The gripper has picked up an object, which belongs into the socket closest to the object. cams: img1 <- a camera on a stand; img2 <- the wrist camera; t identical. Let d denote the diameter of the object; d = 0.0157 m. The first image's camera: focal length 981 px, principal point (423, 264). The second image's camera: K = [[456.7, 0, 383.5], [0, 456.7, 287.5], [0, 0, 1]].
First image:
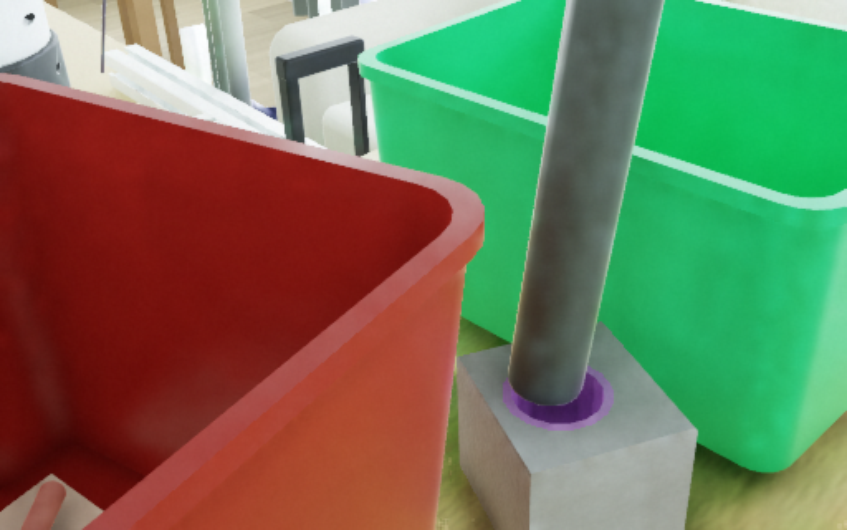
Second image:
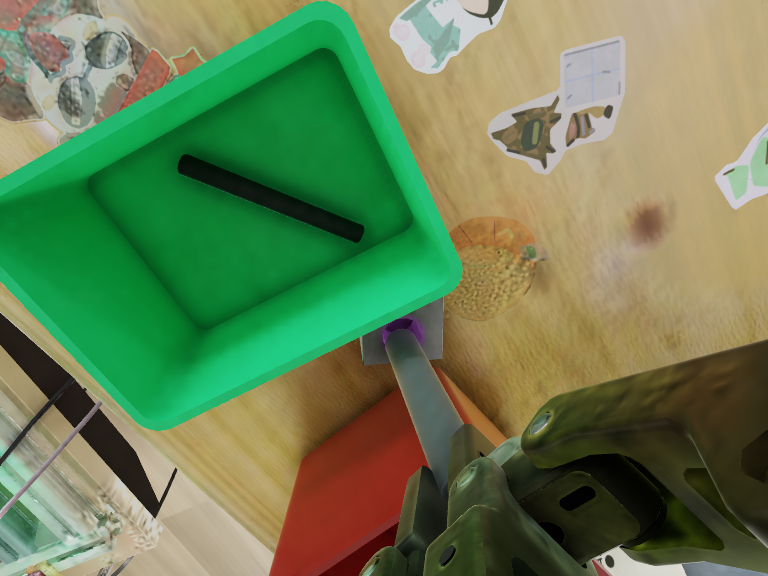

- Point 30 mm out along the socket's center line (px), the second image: (413, 369)
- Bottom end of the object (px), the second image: (400, 342)
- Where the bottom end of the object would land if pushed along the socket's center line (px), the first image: (543, 391)

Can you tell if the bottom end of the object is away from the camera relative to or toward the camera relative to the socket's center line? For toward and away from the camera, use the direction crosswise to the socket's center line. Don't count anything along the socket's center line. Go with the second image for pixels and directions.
Away

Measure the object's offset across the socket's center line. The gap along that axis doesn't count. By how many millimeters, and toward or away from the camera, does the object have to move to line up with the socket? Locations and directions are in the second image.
2.1 mm toward the camera.
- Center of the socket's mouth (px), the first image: (557, 393)
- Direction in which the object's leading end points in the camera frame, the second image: [-0.15, -0.28, 0.95]
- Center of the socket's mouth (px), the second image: (402, 336)

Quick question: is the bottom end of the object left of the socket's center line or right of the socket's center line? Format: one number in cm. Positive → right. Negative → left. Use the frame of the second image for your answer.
-0.20

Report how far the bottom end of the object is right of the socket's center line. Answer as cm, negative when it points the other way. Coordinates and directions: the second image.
-0.20

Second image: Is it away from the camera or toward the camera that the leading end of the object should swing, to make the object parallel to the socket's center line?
Toward

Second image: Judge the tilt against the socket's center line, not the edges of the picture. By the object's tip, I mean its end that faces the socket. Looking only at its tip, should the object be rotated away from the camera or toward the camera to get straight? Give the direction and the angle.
Toward the camera, 6°
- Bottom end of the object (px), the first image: (543, 385)

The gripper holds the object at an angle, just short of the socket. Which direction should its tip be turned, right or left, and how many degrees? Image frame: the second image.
Right, 4 degrees
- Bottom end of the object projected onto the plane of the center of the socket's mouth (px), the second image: (399, 340)
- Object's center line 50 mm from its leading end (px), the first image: (582, 173)
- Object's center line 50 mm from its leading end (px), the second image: (423, 392)
